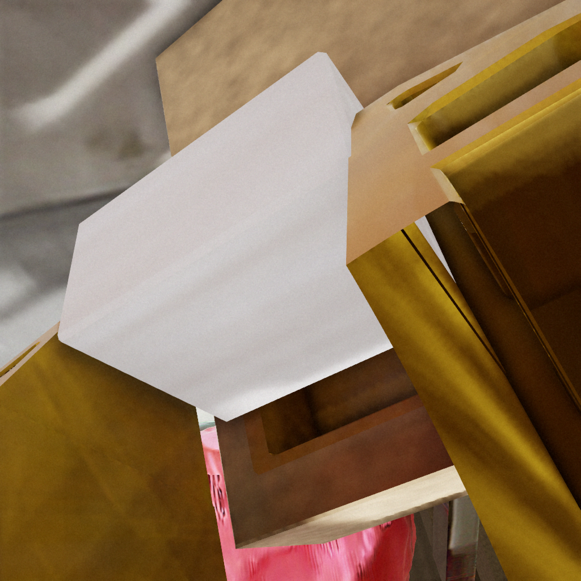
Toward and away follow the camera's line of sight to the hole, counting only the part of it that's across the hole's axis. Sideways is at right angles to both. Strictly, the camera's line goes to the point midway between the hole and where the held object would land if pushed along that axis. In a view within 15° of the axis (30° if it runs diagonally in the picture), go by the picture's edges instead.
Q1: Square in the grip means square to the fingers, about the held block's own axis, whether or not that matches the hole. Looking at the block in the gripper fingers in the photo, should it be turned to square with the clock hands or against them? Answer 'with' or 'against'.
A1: against

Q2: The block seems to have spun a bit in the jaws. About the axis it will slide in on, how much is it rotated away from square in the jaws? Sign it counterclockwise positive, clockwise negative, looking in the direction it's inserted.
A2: -2°

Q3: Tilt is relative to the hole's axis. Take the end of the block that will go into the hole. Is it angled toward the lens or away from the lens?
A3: Toward the lens

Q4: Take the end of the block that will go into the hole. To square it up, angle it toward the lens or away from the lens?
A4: Away from the lens

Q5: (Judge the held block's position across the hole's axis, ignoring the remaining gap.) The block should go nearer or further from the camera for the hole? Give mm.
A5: Nearer, 2.7 mm.

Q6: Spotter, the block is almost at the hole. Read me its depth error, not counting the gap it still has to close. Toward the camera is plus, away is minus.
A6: -2.7 mm

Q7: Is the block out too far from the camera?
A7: Yes

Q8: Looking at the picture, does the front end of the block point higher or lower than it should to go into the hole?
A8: lower

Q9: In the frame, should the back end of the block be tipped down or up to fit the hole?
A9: down
